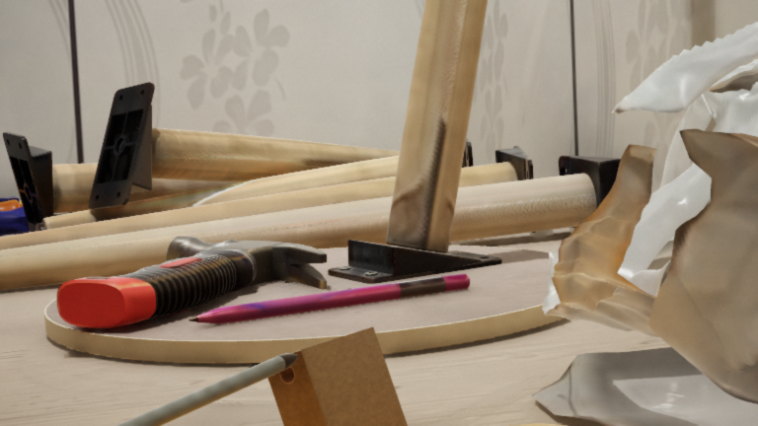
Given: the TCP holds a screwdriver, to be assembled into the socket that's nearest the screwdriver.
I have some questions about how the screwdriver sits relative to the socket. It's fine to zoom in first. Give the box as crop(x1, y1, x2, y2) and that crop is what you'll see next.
crop(250, 310, 350, 410)
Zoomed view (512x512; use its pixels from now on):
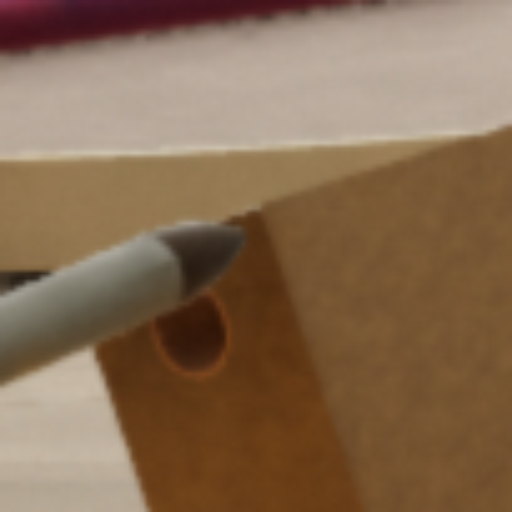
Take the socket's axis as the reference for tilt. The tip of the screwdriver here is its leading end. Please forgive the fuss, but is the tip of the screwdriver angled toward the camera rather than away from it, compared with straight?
No
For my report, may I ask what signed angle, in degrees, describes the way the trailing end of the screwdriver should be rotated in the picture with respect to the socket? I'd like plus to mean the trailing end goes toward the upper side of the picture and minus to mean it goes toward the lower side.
+4°
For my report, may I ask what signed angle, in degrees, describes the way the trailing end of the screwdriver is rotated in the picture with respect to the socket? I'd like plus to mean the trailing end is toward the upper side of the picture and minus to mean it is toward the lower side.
-4°
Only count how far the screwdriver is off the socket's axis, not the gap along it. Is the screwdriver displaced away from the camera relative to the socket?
No
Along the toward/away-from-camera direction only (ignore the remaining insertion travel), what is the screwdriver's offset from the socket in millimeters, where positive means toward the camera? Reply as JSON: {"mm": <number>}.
{"mm": 8.1}
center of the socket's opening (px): (190, 328)
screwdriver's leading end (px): (239, 236)
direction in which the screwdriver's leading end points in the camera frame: [0.50, -0.16, 0.85]
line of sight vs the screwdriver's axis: 37°
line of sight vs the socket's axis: 42°
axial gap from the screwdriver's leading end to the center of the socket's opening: 2.2 mm
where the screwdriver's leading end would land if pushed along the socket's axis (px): (261, 229)
